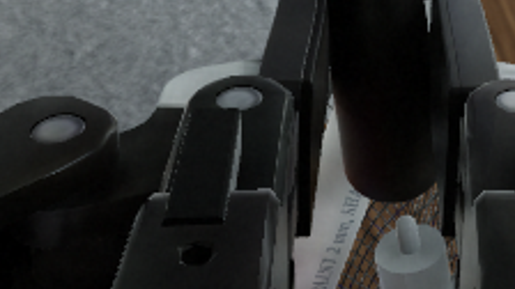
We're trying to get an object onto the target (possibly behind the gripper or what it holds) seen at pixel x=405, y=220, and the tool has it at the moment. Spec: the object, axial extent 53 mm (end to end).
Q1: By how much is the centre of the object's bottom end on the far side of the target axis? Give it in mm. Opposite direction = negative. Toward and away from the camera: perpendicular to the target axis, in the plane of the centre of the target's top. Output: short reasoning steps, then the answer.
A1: Lower end at (394, 158), target at (405, 220)
Gap along the axis ≈ 22.2 mm
Pushed straight on, it lands at (406, 230)
Its miss has a component of 9.5 px to the near side
Scale that way ≈ 4.6 px/mm
Offset = 9.5 / 4.6 = 2.1 mm
=> -2.1
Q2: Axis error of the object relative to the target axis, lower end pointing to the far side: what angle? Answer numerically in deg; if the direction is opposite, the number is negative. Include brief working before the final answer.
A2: If it were straight, the object would be seen about 37° from end-on
It's seen about 37° from end-on
Its back end leans 37 - 37 = 0°
=> 0
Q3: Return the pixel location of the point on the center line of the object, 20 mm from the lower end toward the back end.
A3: (384, 83)
